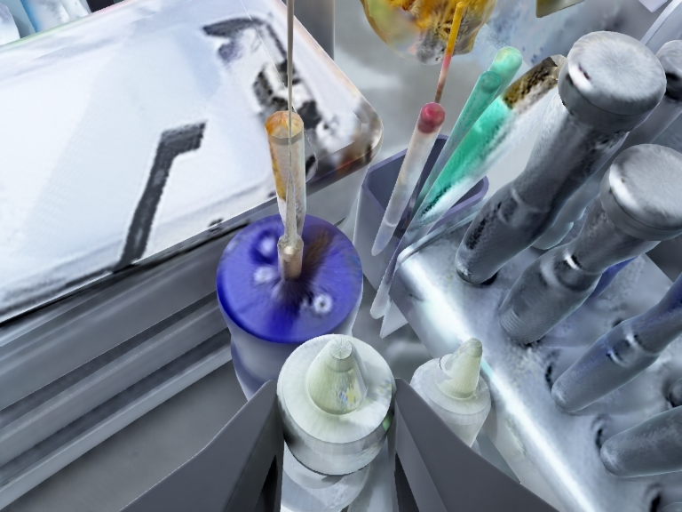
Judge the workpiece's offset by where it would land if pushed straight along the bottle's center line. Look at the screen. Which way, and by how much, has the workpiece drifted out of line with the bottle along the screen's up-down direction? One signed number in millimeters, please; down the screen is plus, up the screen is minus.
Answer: +0.9 mm
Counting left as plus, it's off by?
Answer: -3.7 mm
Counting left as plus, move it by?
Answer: 3.7 mm
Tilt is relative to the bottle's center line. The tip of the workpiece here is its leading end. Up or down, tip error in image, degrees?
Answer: Down 7°
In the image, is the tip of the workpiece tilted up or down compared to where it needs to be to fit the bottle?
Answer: down
